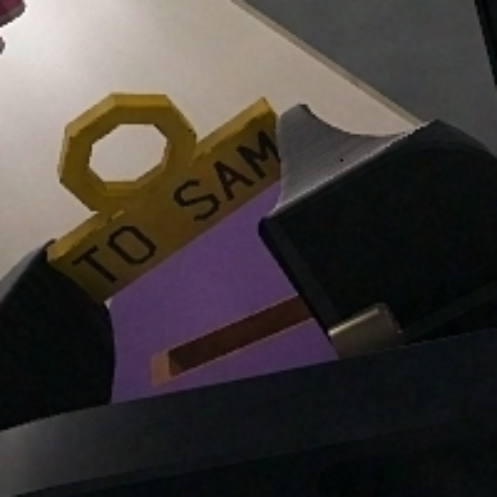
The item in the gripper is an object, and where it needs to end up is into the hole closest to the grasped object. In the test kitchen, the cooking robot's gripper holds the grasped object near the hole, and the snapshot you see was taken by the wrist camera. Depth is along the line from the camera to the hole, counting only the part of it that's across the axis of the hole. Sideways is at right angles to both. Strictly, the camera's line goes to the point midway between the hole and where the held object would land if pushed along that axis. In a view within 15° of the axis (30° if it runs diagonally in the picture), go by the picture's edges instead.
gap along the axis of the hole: 28.3 mm
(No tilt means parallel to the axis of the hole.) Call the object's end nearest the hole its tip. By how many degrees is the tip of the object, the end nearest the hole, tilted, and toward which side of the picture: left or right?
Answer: 7° to the right
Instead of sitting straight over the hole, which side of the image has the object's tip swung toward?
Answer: Right
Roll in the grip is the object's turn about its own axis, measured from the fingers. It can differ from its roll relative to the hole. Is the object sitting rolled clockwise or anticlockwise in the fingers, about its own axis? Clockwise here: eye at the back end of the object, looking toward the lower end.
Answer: anticlockwise
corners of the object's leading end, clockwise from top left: [93, 292], [301, 147], [309, 160], [96, 309]
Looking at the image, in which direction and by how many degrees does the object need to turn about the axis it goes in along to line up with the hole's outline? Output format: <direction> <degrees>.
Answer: clockwise 9
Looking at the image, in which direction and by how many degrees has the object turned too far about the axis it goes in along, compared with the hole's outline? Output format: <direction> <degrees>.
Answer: counterclockwise 9
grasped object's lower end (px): [200, 227]
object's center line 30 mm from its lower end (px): [114, 138]
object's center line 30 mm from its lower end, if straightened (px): [130, 125]
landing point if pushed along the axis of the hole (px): [253, 305]
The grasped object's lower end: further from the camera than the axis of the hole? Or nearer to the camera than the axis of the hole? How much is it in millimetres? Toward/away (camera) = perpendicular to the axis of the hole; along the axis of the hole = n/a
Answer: further, 6.4 mm
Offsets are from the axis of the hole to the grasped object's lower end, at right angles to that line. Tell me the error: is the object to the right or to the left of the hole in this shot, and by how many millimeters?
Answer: To the left, 3.6 millimeters
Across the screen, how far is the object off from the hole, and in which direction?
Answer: 3.6 mm to the left
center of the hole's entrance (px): [281, 316]
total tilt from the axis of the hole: 7 degrees
